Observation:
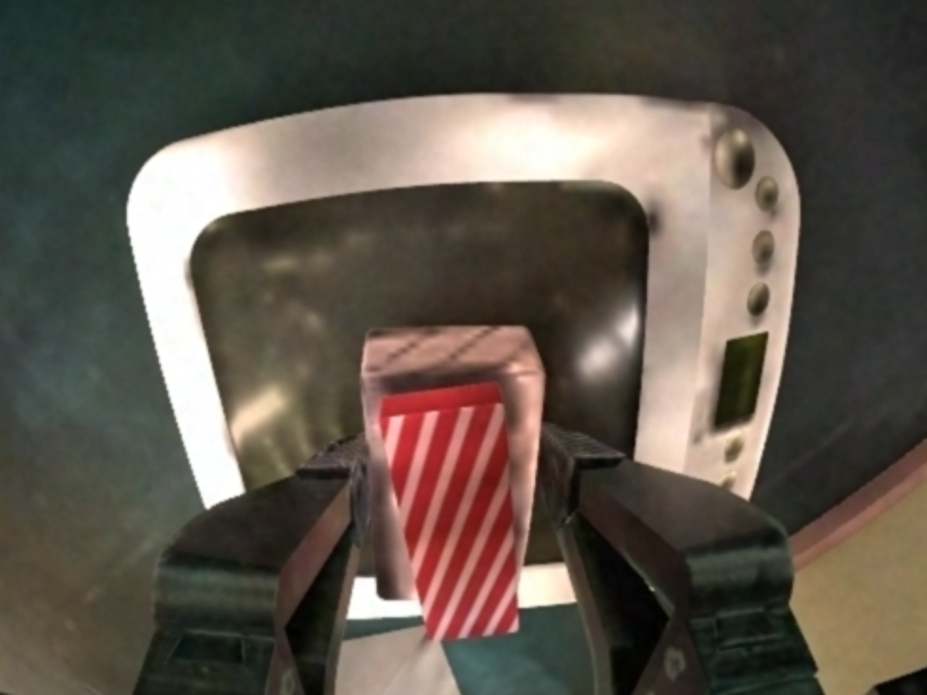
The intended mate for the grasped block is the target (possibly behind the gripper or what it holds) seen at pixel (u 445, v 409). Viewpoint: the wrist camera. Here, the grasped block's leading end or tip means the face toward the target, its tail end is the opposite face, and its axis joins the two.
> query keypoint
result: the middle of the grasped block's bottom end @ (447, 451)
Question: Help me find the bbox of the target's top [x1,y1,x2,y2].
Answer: [110, 99, 728, 622]

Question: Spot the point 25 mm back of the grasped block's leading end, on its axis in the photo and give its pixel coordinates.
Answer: (452, 519)

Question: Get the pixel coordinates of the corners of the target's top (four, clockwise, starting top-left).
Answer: (110, 152), (728, 99), (669, 590), (247, 622)

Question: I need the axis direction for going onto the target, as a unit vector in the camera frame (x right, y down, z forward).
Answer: [0.00, -0.48, 0.87]

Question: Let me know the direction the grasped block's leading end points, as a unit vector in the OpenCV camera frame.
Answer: [-0.01, -0.57, 0.82]

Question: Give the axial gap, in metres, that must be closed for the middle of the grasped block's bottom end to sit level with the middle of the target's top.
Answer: 0.009 m

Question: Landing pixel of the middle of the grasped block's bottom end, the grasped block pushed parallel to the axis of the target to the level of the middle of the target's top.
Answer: (446, 434)

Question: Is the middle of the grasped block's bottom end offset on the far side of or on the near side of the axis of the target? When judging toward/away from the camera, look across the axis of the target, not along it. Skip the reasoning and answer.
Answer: Far side

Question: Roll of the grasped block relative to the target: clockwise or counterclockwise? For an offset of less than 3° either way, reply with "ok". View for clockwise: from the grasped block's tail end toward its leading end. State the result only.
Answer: Clockwise

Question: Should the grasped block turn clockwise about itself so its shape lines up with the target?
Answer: No

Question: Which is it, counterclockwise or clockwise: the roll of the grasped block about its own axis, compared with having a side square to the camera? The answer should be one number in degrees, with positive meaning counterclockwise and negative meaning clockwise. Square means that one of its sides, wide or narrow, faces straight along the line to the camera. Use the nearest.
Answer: -5

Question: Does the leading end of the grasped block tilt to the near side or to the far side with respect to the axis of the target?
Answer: Near side
